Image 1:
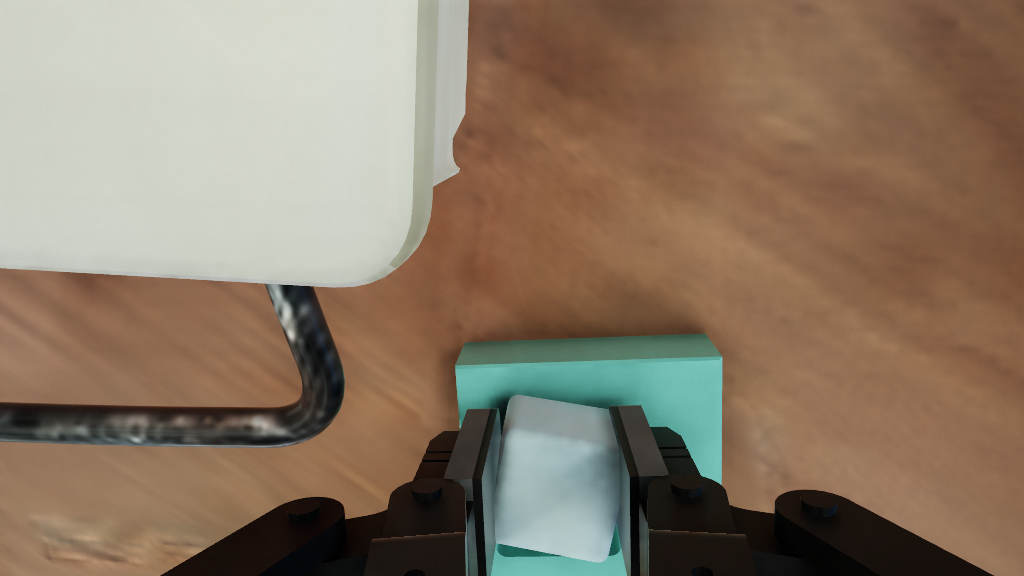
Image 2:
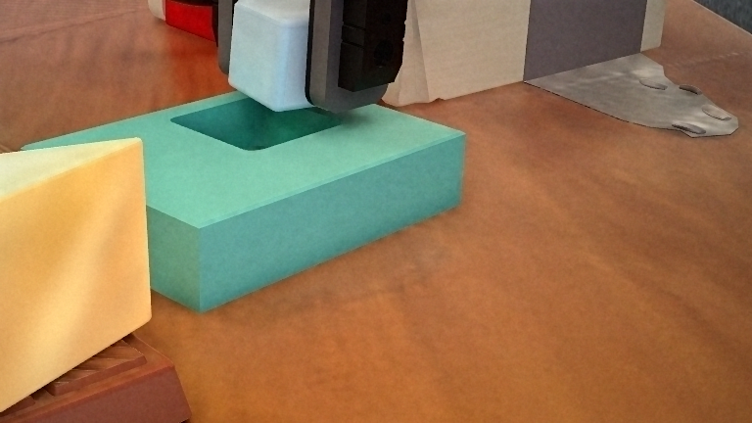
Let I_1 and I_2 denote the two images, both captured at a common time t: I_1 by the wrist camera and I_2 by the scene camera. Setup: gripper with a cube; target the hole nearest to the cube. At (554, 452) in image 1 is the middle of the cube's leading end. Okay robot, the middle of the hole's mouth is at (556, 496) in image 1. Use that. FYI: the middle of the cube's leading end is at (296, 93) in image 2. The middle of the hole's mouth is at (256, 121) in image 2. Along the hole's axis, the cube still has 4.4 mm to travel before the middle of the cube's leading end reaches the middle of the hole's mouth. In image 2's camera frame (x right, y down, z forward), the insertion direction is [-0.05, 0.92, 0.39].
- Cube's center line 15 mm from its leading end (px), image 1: (554, 483)
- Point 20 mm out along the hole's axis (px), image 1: (556, 544)
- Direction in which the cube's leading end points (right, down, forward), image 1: [0.05, -0.20, 0.98]
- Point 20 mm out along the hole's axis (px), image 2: (257, 39)
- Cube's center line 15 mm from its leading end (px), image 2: (298, 33)
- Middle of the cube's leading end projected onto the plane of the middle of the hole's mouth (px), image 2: (296, 110)
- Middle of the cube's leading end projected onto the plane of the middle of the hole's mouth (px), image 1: (554, 444)
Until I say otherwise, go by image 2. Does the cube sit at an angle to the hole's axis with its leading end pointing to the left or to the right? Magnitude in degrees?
0.7° left
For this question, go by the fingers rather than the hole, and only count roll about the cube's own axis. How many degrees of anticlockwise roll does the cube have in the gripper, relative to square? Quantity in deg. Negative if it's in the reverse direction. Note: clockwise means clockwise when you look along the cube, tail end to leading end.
-13.7
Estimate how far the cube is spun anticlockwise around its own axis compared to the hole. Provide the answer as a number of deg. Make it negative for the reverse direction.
-14.5
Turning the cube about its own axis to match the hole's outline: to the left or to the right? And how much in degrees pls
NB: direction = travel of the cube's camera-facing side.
14.5° right
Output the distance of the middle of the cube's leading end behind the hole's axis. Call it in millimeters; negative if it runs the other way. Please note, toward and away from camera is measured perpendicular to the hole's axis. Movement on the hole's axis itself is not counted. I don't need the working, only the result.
9.2
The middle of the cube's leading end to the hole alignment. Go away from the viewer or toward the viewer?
Toward
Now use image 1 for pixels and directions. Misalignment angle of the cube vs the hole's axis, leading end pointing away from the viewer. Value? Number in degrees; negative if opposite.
0.7
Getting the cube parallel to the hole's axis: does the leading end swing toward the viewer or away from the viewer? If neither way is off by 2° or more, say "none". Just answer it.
none
